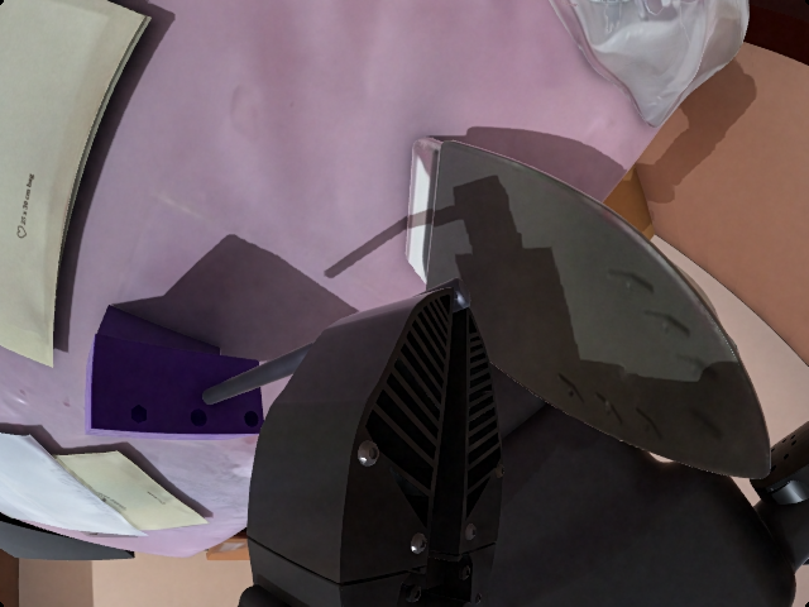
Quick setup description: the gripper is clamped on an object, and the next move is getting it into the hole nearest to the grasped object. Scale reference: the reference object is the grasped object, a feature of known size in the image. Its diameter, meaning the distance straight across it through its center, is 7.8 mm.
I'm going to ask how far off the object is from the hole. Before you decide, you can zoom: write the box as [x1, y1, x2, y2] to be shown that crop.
[150, 320, 280, 450]
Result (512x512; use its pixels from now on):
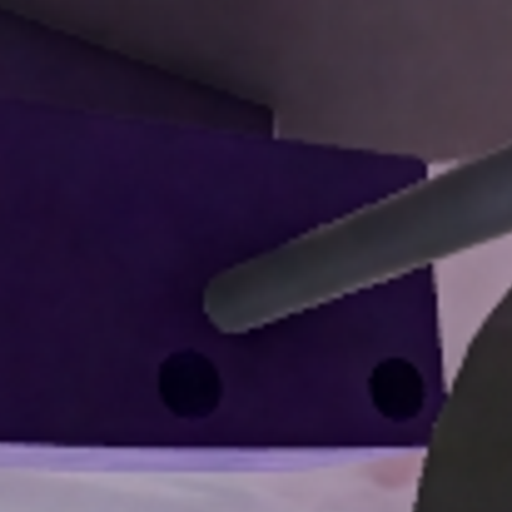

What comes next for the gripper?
Move the object 8.3 mm down in the image and 5.9 mm toward the camera. Then guide it straight in.
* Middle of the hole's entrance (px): (190, 384)
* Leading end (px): (228, 303)
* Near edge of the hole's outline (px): (160, 395)
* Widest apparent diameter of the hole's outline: 73 px
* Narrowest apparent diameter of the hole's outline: 62 px
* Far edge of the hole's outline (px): (219, 373)
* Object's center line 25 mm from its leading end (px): (312, 269)
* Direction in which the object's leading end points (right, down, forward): [-0.81, 0.36, 0.47]
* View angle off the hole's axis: 22°
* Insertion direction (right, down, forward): [-0.80, 0.36, 0.48]
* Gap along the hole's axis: 8.9 mm
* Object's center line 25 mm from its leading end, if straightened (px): (309, 269)
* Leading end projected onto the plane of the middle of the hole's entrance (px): (203, 313)
